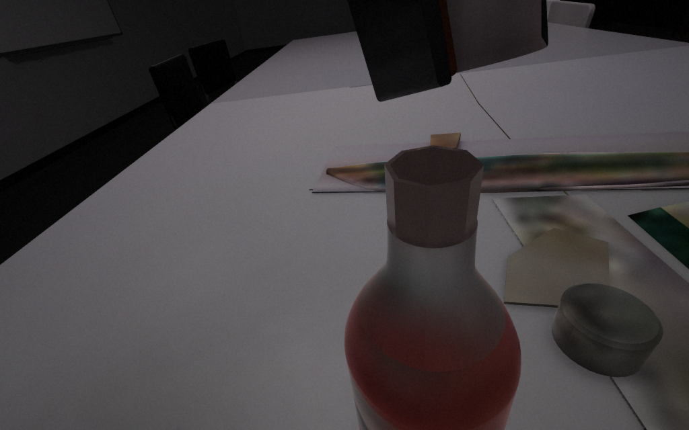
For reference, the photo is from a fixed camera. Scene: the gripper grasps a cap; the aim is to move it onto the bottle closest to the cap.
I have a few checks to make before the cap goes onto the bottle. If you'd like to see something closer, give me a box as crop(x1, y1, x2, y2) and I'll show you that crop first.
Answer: crop(290, 0, 580, 290)
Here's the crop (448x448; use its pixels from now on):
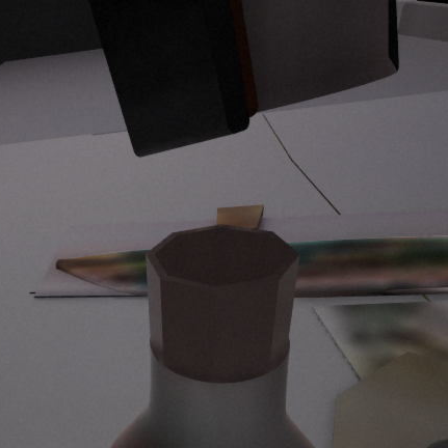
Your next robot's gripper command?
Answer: Swing the cap's back end 9 degrees right and 8 degrees towards the camera, pivoting on its leading end. Shift the cap 5.8 mm left and 4.4 mm towards the camera. Then guide it straight on.
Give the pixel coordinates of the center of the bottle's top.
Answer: [220, 253]
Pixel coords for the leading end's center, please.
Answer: [268, 100]
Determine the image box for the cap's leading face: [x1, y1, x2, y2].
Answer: [158, 70, 396, 129]
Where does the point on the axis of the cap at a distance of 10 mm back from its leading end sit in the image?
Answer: [261, 22]
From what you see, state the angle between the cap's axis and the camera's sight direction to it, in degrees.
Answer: 87 degrees
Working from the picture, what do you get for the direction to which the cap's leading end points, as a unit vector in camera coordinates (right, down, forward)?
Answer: [0.24, 0.89, 0.39]
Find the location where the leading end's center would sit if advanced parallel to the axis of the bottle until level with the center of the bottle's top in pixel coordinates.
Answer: [256, 242]
